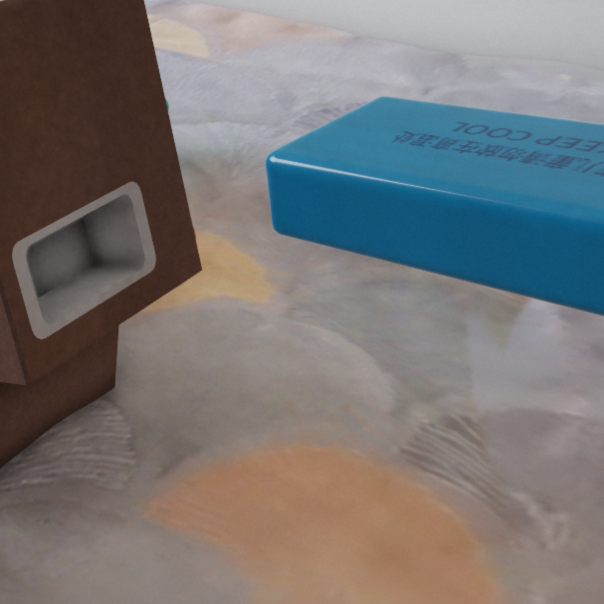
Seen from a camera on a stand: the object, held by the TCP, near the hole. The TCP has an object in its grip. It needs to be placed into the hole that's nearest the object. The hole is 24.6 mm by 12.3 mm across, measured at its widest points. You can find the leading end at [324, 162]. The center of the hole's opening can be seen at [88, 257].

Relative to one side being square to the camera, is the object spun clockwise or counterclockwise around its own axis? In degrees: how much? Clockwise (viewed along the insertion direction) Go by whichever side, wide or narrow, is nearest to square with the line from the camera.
counterclockwise, 26.6 degrees

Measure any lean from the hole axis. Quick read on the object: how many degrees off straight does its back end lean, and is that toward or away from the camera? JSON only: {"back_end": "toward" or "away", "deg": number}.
{"back_end": "toward", "deg": 7.3}

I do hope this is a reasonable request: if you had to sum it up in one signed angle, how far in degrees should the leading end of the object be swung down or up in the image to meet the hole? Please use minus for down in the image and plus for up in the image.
-10.9°

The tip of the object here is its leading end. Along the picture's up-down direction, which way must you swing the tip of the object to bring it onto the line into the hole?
Downward

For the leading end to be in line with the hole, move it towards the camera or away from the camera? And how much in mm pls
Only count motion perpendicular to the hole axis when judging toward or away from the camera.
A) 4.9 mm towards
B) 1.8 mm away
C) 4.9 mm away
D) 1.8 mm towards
D

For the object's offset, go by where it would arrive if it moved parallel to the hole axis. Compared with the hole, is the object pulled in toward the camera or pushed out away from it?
Pushed out

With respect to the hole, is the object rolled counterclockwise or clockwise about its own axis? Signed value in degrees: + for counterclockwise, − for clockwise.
2.6

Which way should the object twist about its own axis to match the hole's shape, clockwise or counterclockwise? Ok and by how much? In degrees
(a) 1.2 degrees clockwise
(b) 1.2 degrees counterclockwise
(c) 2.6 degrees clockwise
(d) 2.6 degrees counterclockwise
c

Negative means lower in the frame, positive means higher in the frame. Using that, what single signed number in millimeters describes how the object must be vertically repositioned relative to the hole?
-12.4 mm

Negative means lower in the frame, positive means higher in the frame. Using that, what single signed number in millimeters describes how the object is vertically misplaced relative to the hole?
+12.4 mm

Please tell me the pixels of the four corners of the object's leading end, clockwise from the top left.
[258, 152], [379, 91], [383, 170], [267, 236]

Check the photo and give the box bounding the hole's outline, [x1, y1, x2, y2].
[23, 191, 147, 328]
